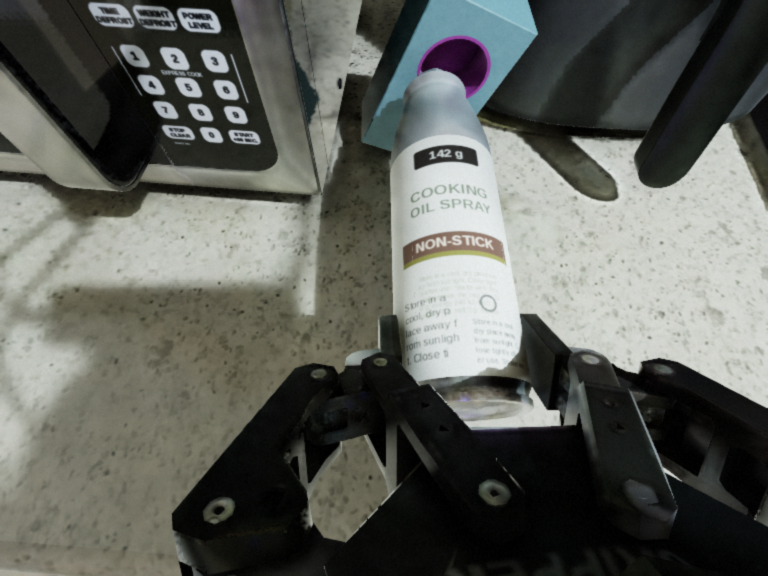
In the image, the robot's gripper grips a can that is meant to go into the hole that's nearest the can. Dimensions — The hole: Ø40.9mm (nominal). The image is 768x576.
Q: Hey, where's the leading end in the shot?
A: [432, 87]

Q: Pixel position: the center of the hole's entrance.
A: [453, 72]

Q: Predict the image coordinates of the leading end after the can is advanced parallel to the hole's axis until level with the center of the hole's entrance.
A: [430, 68]

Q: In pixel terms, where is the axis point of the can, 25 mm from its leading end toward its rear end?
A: [435, 117]

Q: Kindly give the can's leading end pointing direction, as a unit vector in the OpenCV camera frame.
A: [-0.01, -0.90, 0.44]

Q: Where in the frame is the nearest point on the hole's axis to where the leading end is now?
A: [456, 91]

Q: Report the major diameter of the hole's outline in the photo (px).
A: 71

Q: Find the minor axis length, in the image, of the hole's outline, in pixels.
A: 58

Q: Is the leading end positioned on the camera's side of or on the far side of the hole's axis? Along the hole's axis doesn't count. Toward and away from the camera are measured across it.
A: camera's side

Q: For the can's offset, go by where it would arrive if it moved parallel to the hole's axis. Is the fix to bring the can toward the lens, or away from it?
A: Away from the lens, 5.8 mm.

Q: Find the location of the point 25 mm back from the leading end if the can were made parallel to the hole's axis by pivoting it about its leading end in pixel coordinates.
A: [435, 117]

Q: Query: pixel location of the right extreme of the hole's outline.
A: [487, 64]

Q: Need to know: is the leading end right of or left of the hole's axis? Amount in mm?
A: 13.1 mm left

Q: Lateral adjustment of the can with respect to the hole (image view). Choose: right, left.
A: Right

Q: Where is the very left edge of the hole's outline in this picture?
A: [420, 79]
